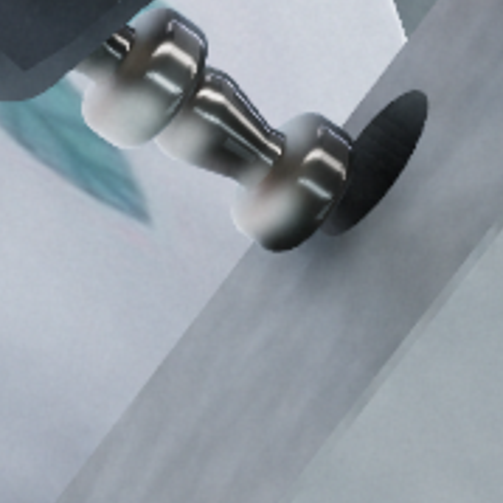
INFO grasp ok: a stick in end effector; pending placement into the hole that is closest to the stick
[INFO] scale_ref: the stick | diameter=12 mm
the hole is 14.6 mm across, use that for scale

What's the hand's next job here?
Shift the stick 5.1 mm toward the top of the picture and 1.6 mm to the near side. Then slide it straight in.
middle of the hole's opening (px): (373, 162)
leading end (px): (320, 200)
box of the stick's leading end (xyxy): [275, 141, 364, 259]
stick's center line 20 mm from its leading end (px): (131, 68)
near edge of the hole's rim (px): (397, 178)
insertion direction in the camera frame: [0.77, 0.54, 0.33]
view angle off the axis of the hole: 71°
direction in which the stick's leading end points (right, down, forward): [0.77, 0.55, 0.32]
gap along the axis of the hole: 1.4 mm
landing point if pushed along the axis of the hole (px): (333, 209)
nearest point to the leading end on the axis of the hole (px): (359, 153)
